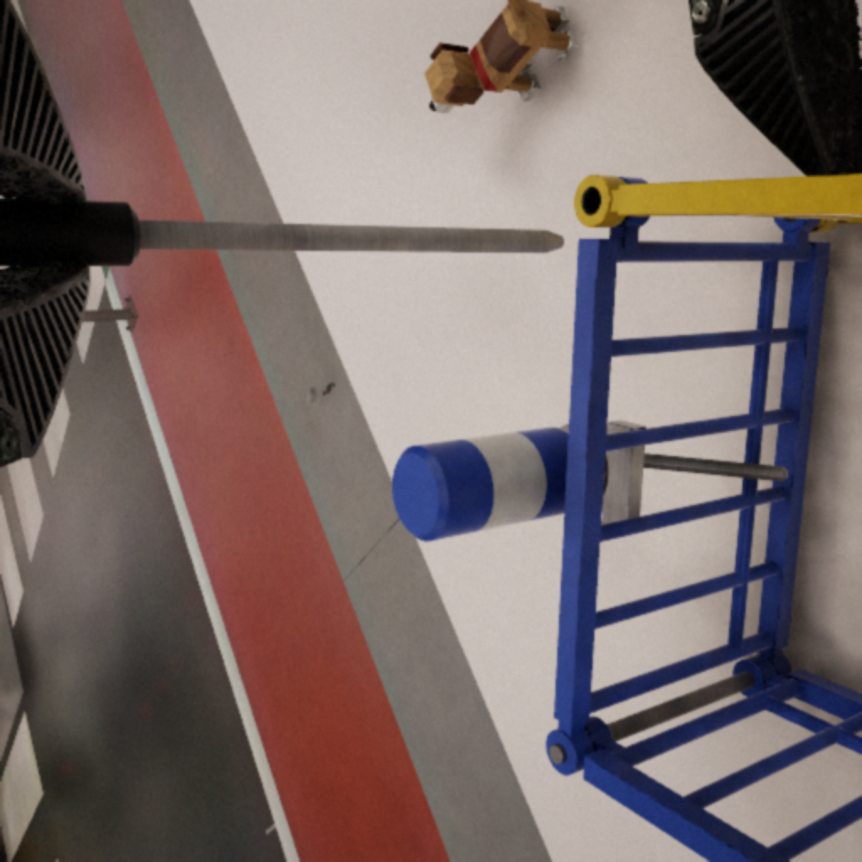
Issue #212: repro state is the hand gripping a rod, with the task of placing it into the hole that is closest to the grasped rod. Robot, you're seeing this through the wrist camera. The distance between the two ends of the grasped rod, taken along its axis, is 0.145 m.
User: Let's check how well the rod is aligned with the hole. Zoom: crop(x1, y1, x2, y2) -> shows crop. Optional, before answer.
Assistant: crop(450, 150, 640, 340)
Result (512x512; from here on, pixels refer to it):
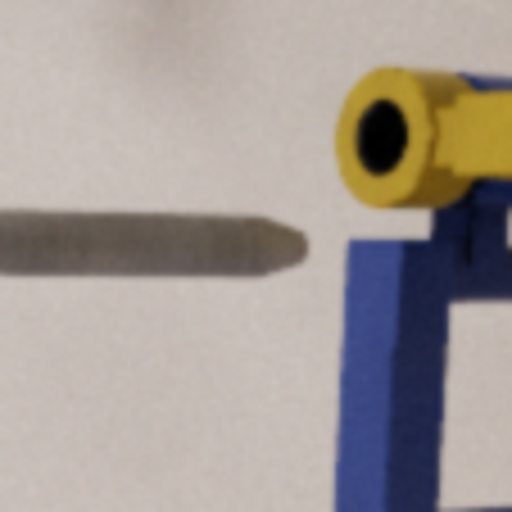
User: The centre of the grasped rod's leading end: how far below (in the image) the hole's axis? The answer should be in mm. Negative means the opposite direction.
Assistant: +11
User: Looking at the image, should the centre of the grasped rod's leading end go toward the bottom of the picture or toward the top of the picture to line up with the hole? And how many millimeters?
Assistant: 11 mm up
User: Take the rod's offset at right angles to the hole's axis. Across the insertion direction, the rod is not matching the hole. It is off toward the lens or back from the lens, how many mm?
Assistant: Toward the lens, 4 mm.
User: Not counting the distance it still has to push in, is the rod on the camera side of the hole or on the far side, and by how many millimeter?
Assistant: On the camera side, 4 mm.
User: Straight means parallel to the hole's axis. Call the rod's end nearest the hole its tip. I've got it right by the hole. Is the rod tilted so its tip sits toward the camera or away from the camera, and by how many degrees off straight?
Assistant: Tip toward the camera, 6°
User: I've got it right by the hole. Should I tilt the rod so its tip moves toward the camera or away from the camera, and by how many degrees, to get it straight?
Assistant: Tip away from the camera, 6°
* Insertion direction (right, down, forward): [0.82, -0.10, 0.56]
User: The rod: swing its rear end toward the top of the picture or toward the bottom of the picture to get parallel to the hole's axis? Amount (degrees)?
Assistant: 0°
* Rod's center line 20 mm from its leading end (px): (126, 244)
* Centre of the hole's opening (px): (381, 137)
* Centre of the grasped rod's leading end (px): (297, 247)
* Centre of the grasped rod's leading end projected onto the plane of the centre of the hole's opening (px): (400, 248)
